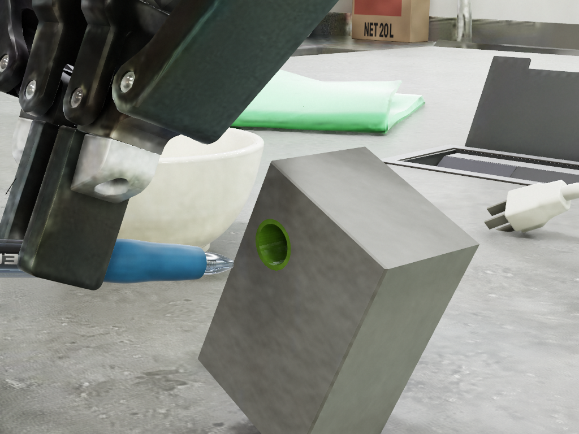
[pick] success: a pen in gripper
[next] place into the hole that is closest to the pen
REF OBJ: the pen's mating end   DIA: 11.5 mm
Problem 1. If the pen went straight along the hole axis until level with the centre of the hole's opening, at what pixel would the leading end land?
(274, 253)
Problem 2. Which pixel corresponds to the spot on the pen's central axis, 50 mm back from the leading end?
(88, 260)
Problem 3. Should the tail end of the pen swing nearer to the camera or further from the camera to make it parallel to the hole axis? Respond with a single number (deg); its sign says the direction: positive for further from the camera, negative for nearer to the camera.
4
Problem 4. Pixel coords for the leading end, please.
(230, 263)
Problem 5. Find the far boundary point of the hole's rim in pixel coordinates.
(259, 247)
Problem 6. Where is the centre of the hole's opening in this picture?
(272, 244)
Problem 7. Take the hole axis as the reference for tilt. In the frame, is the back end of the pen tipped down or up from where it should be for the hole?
up
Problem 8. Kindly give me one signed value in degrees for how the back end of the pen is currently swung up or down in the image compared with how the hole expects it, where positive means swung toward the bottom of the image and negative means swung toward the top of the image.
-11°
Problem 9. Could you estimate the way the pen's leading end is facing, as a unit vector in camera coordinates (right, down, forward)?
[0.72, 0.05, 0.70]
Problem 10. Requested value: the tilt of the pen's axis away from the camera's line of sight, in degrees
49°
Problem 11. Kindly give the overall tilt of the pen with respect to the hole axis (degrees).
11°
